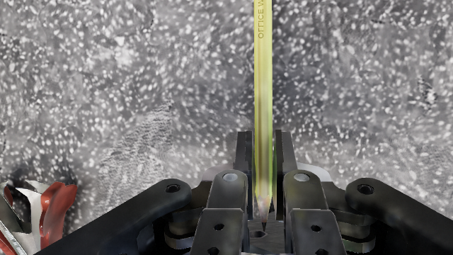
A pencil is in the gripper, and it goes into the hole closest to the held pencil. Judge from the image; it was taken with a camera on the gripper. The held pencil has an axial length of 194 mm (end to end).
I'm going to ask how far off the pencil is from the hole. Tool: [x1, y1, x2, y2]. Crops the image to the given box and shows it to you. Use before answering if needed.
[210, 155, 310, 255]
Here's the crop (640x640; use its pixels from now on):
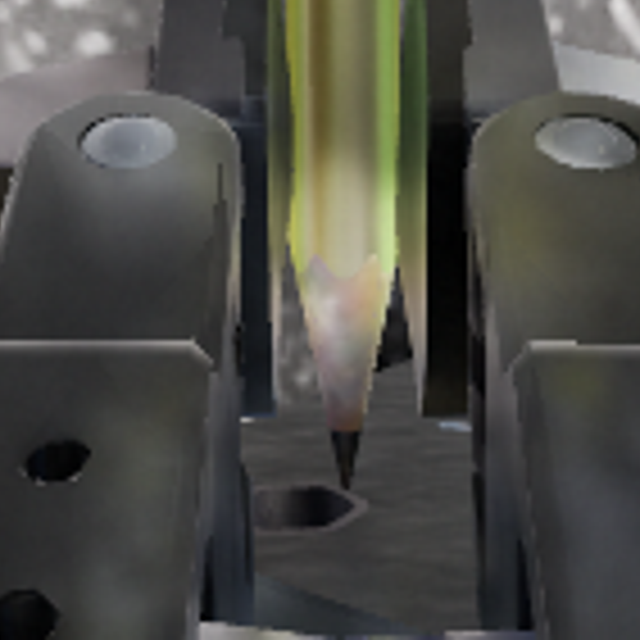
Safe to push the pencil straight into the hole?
Not yet. Tilt the pencil's tail end 3.4° to the left, pivoting on its leading end. Move the pencil 3.8 mm to the left and 3.1 mm nearer to the camera. Then slide it straight in.
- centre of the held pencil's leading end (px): (345, 488)
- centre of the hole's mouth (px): (292, 507)
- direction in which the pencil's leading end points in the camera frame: [0.01, 1.00, 0.07]
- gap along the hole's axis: 0.1 mm
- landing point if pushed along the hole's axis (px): (345, 489)
